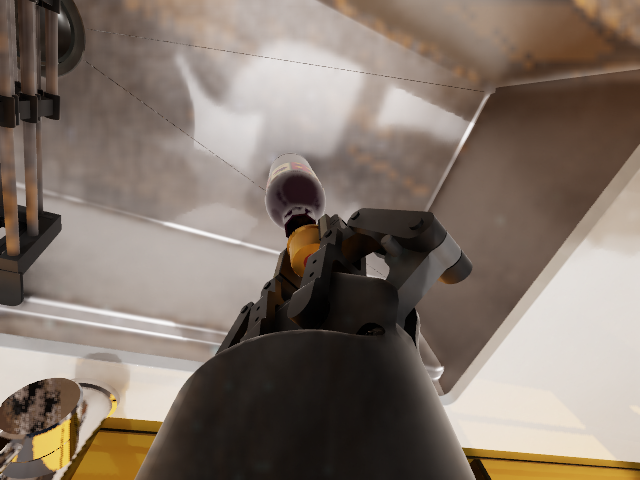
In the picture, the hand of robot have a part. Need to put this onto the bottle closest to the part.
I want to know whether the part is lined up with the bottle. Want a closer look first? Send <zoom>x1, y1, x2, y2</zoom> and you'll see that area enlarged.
<zoom>240, 190, 340, 290</zoom>
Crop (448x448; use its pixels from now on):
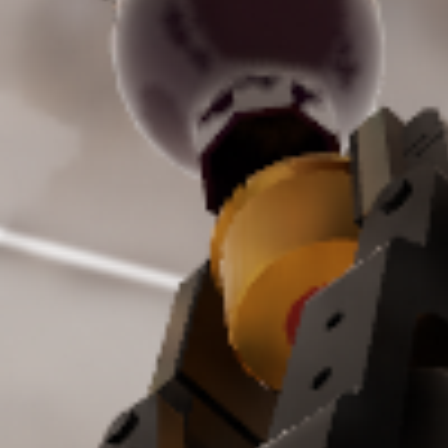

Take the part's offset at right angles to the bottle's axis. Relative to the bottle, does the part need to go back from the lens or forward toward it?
Forward toward the lens, 2.6 mm.

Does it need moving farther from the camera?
No.

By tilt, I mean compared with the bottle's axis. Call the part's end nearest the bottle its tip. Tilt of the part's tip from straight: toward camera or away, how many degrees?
Toward, 7°

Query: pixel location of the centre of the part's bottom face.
(316,247)

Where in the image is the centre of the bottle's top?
(272,173)

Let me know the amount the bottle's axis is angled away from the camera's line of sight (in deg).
23°

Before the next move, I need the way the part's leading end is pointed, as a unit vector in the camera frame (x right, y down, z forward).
[-0.15, -0.52, 0.84]

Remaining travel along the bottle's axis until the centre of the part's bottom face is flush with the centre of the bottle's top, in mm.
26.4 mm

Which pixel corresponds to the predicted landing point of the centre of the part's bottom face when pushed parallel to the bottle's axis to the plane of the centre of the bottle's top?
(301,181)

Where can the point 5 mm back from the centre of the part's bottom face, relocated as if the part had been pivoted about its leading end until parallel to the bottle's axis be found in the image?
(320,261)
